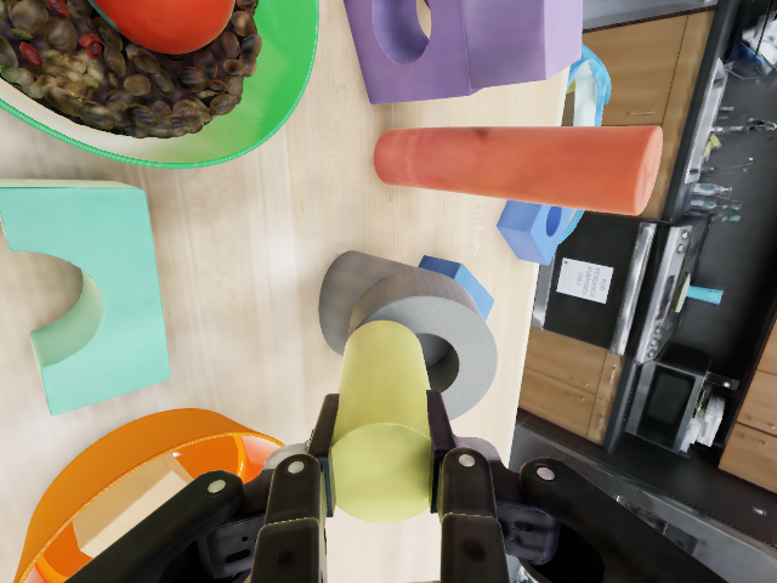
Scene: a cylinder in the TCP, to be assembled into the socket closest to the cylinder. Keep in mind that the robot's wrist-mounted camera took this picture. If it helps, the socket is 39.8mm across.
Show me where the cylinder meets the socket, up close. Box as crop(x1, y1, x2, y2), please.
crop(230, 260, 520, 550)
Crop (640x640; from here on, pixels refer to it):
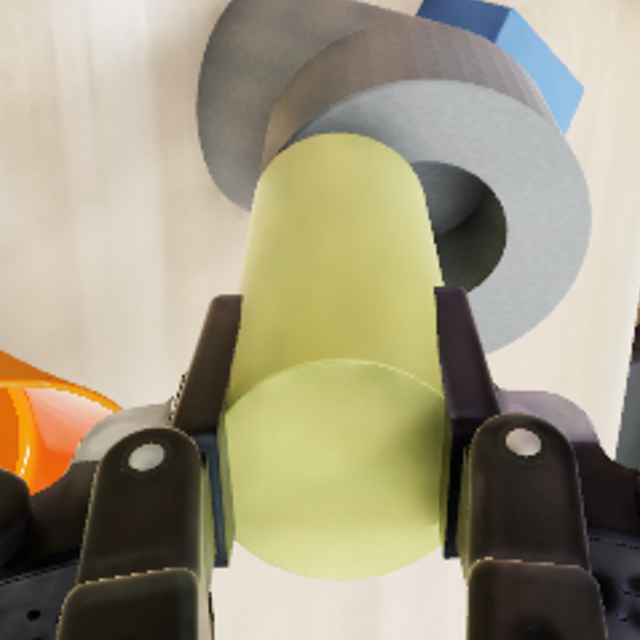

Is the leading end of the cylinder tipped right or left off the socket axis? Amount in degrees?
0.0°

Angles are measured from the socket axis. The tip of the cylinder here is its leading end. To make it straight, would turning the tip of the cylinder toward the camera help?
Yes

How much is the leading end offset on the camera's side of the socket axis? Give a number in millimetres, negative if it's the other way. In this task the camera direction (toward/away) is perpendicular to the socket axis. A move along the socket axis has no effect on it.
12.2

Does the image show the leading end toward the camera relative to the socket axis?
Yes

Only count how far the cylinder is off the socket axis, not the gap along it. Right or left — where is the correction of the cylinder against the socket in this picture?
Right

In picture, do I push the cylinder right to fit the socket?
Yes

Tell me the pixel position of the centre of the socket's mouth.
(422, 236)

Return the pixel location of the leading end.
(339, 211)

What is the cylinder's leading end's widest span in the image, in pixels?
172

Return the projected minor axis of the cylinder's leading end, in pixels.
153

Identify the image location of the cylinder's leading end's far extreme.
(347, 285)

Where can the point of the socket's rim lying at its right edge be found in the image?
(507, 228)

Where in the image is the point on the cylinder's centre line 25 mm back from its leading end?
(339, 275)

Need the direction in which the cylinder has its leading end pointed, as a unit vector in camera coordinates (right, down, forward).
[-0.01, -0.34, 0.94]

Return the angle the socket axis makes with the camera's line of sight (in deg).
34.3

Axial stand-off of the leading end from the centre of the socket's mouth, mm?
5.5 mm

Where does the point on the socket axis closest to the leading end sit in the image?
(424, 250)

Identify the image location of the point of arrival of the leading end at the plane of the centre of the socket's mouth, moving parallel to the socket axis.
(339, 198)

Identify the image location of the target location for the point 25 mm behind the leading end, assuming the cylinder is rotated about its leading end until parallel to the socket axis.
(340, 281)
